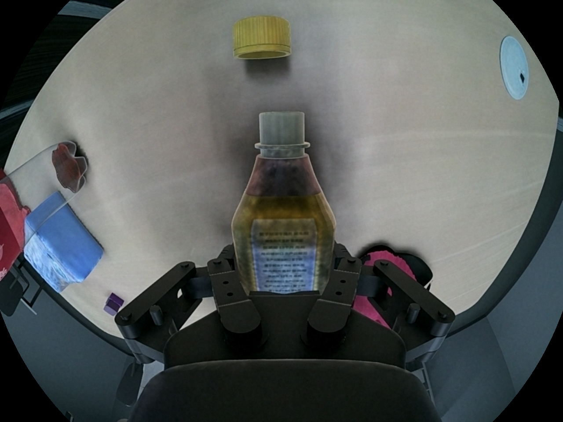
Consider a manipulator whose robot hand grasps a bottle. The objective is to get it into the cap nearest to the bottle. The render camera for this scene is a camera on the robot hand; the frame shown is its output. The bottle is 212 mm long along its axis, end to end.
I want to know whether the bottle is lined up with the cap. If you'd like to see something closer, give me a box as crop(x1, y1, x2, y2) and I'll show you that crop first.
crop(160, 20, 390, 250)
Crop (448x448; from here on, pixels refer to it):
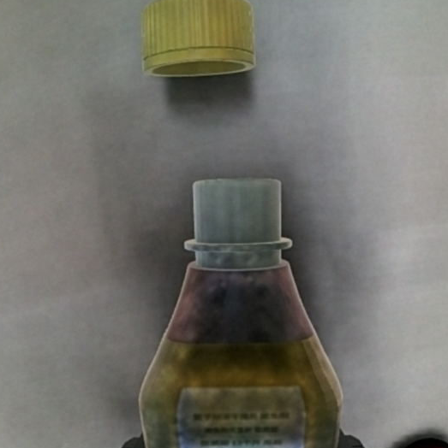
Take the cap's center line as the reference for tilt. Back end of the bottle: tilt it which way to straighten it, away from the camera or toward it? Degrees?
Away from the camera, 11°
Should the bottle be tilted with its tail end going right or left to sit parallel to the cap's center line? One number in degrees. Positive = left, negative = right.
-1
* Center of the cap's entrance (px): [199, 68]
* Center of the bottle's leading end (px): [236, 180]
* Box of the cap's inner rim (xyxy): [151, 60, 246, 75]
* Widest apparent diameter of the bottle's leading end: 87 px
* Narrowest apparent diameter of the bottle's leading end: 5 px
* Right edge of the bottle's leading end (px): [280, 180]
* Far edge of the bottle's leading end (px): [235, 183]
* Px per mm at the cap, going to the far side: 0.5
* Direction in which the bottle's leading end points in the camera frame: [-0.02, -0.91, -0.41]
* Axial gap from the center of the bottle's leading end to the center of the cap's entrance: 34 mm
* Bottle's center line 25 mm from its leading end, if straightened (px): [238, 259]
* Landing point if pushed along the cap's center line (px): [233, 68]
